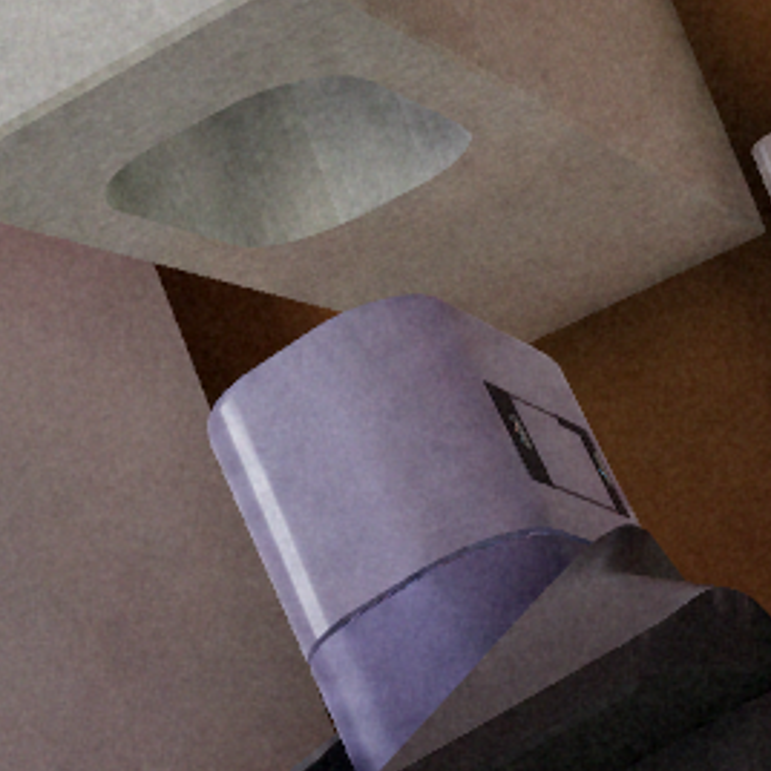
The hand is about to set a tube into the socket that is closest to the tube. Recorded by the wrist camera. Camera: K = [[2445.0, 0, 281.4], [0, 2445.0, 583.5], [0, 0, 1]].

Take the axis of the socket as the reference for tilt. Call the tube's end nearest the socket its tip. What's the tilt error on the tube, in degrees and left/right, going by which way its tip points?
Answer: 4° left
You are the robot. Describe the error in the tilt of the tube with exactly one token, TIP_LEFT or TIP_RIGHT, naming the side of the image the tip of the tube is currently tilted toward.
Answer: TIP_LEFT
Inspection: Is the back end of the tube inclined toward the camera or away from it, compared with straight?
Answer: The back end is inclined 10° toward the camera.
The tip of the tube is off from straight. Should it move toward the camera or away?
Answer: toward
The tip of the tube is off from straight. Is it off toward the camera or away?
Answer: away
